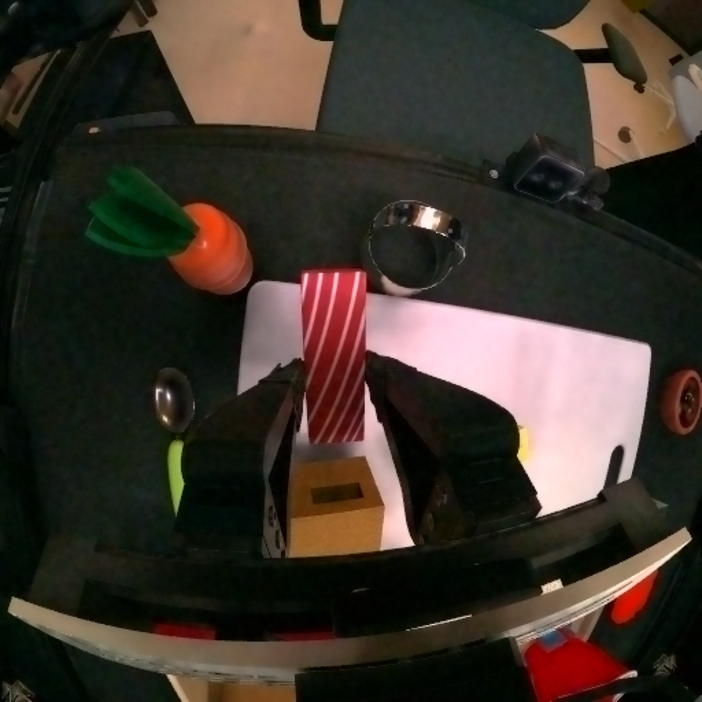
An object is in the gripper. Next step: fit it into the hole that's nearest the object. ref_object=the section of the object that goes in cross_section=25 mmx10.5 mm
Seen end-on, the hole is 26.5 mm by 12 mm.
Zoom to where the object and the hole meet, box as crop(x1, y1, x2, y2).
crop(170, 220, 500, 550)
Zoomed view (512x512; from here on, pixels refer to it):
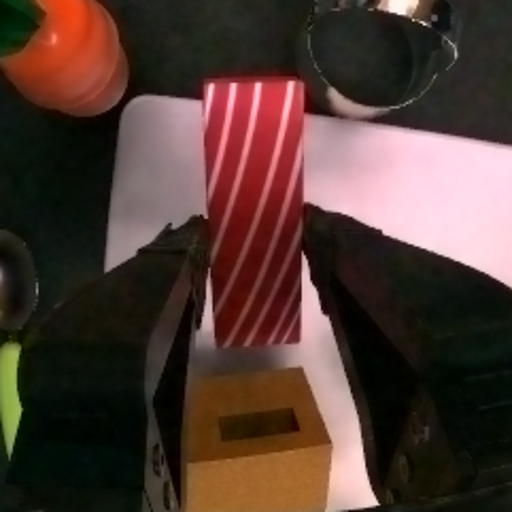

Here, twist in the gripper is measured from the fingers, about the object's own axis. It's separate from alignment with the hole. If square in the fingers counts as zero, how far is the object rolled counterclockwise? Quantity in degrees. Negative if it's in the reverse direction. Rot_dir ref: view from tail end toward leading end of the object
3

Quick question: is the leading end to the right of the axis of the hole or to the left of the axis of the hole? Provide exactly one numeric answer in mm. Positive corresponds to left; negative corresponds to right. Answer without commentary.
-0.2

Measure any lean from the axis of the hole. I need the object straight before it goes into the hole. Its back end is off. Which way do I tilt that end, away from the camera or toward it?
Toward the camera.

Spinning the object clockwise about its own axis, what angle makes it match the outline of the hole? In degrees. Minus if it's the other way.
-3

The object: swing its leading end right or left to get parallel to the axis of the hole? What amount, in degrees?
0°

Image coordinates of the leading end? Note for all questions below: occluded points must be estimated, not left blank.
[256, 337]

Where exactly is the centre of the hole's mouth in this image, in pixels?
[258, 424]

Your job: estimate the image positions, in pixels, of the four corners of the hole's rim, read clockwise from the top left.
[217, 416], [292, 407], [300, 431], [221, 441]

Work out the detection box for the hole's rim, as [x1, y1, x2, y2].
[217, 407, 300, 441]

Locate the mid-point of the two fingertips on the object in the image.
[253, 215]

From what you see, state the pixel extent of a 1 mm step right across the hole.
3.0

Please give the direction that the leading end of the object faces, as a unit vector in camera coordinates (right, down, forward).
[0.00, 0.94, 0.35]

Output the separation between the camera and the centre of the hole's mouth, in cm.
18.8 cm

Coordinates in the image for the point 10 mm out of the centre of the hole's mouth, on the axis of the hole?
[257, 403]

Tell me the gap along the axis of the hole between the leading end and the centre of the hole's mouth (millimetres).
37.3

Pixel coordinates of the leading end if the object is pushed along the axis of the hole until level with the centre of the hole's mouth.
[258, 423]

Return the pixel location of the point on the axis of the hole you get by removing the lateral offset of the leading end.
[256, 338]
